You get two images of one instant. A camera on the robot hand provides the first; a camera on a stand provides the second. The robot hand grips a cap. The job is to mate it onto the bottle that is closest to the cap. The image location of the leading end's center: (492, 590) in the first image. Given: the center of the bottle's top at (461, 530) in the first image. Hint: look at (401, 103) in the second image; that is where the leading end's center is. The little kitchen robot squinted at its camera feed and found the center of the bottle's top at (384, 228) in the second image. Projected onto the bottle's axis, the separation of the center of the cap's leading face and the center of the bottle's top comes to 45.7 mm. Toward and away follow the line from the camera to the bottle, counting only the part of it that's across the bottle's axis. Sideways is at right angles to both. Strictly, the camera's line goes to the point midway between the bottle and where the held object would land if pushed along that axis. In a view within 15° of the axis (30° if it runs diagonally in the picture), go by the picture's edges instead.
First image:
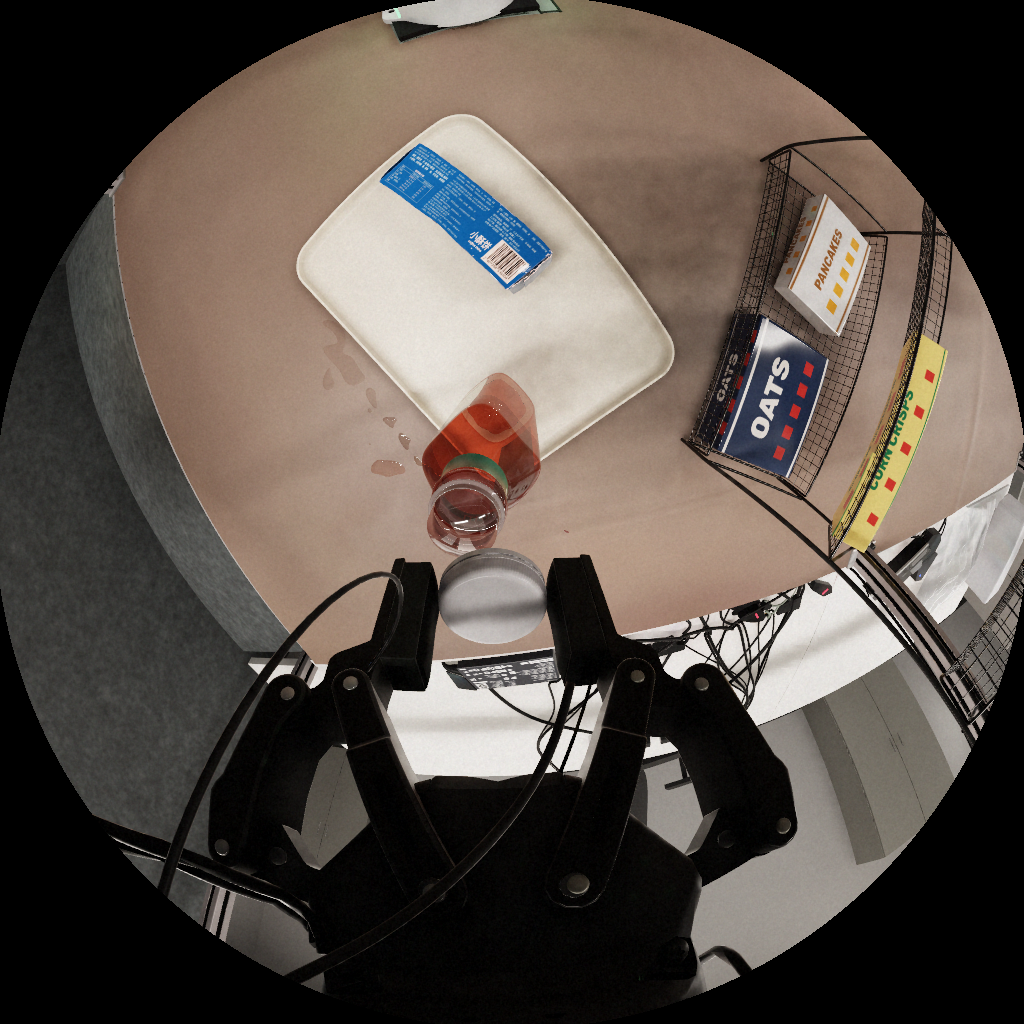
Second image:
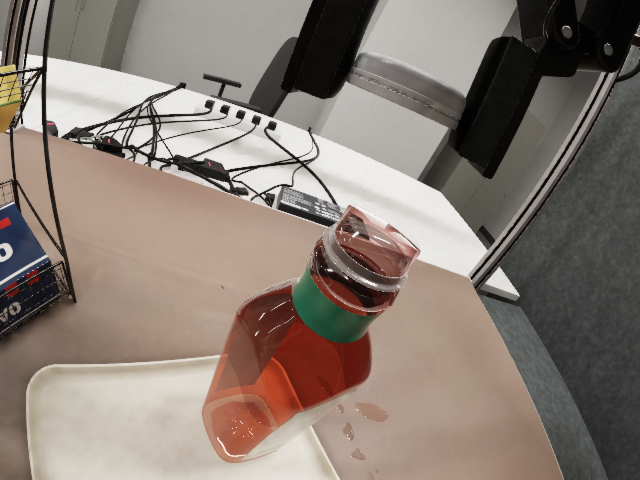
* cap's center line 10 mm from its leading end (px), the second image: (412, 77)

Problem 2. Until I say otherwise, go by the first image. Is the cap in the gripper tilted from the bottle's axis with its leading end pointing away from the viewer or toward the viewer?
away
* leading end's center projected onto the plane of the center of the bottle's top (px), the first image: (500, 524)

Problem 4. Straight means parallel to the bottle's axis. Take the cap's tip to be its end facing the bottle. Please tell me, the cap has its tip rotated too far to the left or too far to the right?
Too far to the left.

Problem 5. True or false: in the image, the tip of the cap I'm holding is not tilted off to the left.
False
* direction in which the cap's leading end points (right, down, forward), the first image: [-0.06, -0.50, 0.86]
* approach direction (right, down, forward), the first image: [0.04, -0.51, 0.86]
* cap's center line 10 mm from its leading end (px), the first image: (492, 608)
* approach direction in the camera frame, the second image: [-0.42, 0.75, 0.51]
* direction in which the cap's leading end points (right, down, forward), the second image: [-0.33, 0.79, 0.52]
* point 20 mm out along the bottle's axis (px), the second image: (411, 187)
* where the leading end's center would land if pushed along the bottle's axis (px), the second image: (341, 210)

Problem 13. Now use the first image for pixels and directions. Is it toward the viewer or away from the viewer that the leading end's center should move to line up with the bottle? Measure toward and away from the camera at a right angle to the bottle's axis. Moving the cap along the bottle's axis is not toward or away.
away
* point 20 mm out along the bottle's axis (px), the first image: (454, 555)

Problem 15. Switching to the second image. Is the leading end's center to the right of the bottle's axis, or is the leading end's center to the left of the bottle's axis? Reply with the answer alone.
left

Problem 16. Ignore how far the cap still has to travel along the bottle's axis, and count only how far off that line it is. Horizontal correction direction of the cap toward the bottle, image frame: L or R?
R
